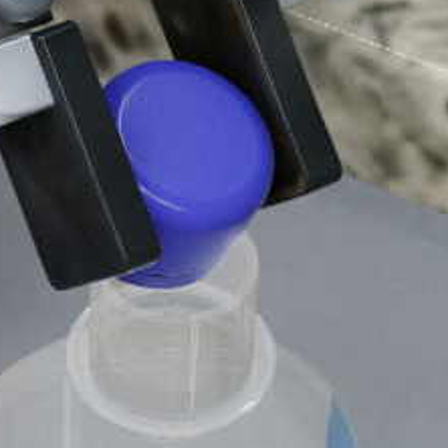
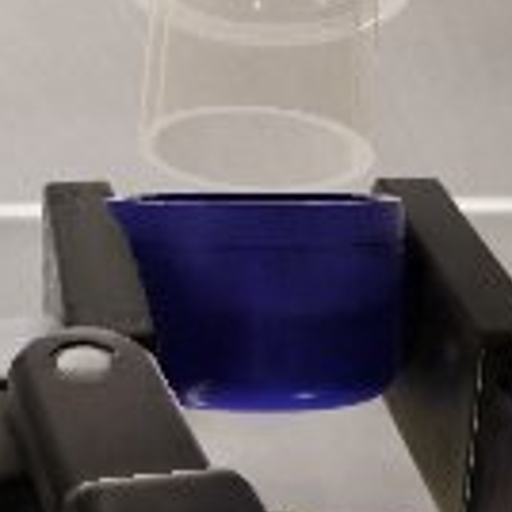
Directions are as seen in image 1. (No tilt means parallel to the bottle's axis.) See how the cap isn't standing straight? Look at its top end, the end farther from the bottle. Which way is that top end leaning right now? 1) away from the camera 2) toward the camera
2
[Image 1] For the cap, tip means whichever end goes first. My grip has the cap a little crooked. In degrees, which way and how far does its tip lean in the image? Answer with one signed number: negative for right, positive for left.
20°
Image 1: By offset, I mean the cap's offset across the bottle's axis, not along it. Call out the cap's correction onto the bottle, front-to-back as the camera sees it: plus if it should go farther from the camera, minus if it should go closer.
-5 mm
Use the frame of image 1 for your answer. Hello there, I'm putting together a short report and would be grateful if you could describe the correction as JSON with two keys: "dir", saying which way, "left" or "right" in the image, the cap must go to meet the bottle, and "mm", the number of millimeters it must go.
{"dir": "right", "mm": 5}
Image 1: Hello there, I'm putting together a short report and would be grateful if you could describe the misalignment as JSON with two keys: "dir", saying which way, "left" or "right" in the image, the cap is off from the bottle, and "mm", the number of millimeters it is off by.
{"dir": "left", "mm": 5}
